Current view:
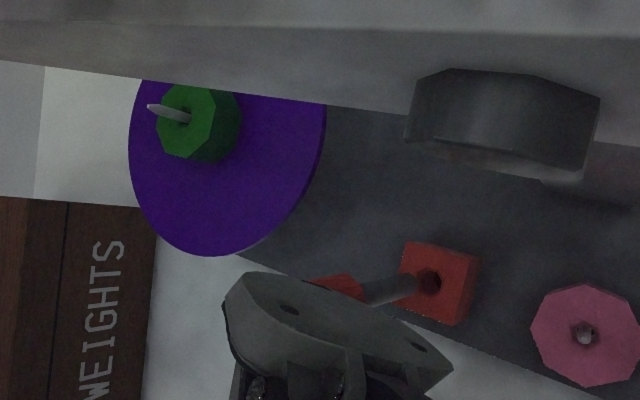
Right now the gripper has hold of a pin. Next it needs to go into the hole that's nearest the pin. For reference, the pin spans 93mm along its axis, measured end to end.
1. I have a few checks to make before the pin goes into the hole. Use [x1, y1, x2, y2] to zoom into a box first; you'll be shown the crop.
[360, 230, 470, 340]
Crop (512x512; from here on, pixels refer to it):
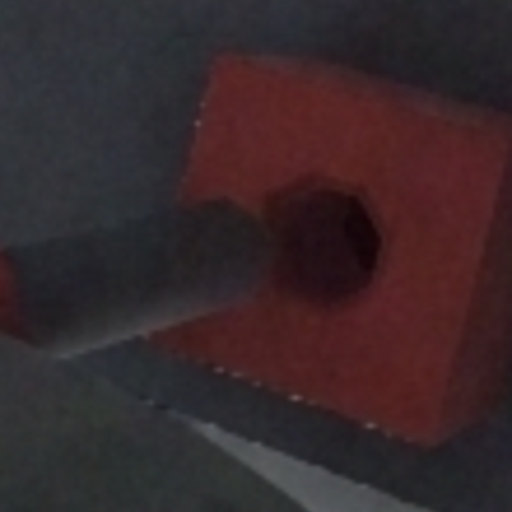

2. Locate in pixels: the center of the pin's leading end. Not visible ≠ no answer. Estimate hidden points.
[243, 245]

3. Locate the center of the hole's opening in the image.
[319, 245]

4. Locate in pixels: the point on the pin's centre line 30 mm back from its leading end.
[64, 293]

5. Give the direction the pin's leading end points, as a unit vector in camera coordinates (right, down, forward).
[0.67, -0.01, 0.74]

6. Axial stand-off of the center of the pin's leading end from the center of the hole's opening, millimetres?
16.4 mm

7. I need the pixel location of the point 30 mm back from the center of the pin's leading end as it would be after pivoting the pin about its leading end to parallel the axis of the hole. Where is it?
[124, 270]

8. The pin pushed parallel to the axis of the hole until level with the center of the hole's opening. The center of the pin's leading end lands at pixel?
[296, 234]

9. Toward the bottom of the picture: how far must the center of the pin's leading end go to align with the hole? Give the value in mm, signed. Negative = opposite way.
1.6

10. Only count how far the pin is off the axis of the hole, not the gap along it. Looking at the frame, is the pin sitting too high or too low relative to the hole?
Too high

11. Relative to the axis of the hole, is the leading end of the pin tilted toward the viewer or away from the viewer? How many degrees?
Toward, 12 degrees

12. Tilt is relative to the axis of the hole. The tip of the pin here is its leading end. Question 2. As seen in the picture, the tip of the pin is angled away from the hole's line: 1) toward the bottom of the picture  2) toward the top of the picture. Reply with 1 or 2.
2

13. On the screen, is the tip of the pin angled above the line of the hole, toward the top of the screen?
Yes

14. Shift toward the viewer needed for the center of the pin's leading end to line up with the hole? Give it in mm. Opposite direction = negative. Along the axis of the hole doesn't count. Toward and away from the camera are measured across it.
2.1

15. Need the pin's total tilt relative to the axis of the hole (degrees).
12 degrees

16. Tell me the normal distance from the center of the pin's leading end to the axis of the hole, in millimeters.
2.6 mm
